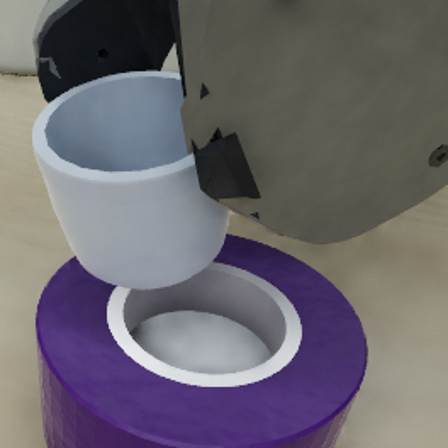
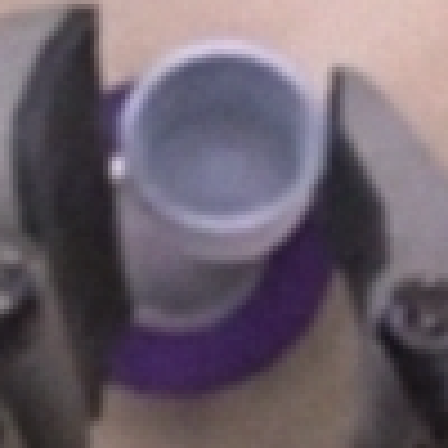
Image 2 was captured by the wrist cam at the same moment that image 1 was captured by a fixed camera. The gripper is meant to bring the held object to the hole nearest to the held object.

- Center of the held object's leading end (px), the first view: [149, 237]
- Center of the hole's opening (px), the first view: [205, 315]
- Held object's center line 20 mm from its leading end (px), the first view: [135, 134]
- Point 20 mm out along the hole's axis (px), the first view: [222, 218]
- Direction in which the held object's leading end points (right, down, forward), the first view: [0.02, 0.84, 0.54]
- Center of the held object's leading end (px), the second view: [225, 190]
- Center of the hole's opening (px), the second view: [173, 234]
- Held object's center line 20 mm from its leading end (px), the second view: [223, 140]
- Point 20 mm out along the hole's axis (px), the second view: [166, 226]
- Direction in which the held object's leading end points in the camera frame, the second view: [0.03, 0.47, 0.88]
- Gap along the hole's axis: 13.6 mm
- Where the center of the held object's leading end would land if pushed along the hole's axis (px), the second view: [225, 198]
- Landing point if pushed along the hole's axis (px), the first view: [143, 301]
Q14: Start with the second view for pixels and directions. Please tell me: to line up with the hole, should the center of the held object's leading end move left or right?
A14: Left
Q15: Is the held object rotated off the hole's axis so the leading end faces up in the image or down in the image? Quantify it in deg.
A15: Down, 15 deg
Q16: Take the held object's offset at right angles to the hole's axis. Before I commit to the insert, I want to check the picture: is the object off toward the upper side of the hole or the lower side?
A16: It's off toward the upper side in the picture.
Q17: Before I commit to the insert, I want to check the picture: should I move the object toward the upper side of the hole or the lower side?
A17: Move it toward the lower side in the picture.
